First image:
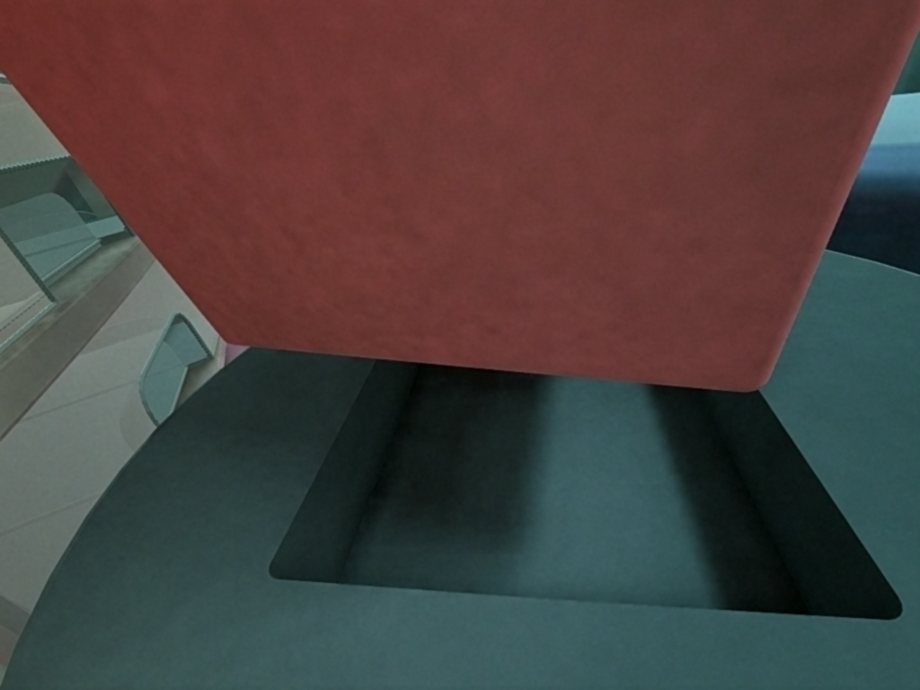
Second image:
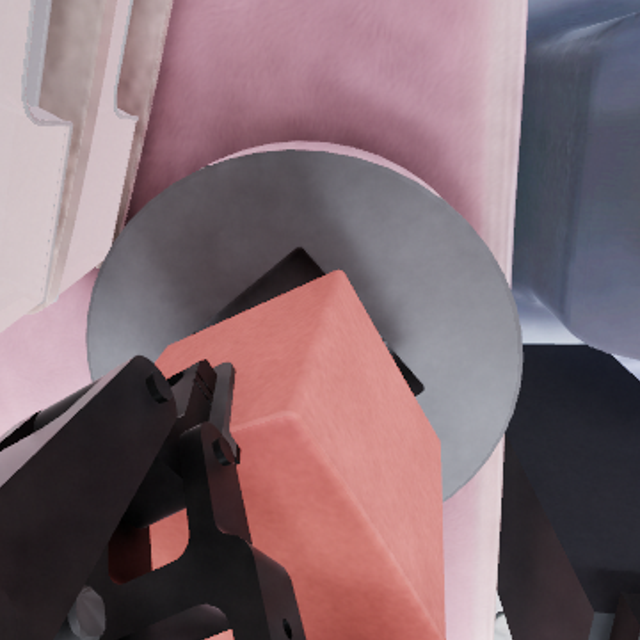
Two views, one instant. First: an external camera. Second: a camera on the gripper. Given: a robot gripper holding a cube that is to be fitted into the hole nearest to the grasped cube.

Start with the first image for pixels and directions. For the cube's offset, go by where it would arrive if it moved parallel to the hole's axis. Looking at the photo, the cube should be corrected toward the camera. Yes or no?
Yes

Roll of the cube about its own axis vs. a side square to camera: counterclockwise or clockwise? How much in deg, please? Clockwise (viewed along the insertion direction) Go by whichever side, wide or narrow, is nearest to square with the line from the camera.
clockwise, 18.7°

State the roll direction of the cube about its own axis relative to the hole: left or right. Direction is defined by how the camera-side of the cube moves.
left

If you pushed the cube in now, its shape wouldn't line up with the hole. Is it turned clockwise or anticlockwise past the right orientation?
It's turned clockwise past it.

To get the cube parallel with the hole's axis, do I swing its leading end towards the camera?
yes

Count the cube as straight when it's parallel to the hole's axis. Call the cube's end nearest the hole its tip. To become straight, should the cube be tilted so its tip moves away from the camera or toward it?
It should be tilted so its tip moves toward the camera.
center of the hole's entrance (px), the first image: (531, 390)
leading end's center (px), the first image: (496, 222)
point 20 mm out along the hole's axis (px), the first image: (519, 299)
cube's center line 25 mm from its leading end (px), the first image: (467, 56)
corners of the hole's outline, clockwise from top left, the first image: (400, 311), (685, 280), (914, 621), (260, 584)
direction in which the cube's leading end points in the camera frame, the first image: [0.21, 0.71, 0.67]
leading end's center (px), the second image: (297, 392)
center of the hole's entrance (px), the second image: (288, 374)
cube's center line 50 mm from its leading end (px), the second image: (260, 501)
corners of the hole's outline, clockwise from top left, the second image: (159, 361), (299, 244), (427, 389), (278, 482)
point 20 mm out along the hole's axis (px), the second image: (283, 399)
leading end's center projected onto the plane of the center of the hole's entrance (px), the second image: (302, 354)
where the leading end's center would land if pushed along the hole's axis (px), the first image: (517, 359)

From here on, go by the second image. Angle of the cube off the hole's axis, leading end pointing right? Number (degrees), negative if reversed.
6.3

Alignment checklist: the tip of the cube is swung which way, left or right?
right
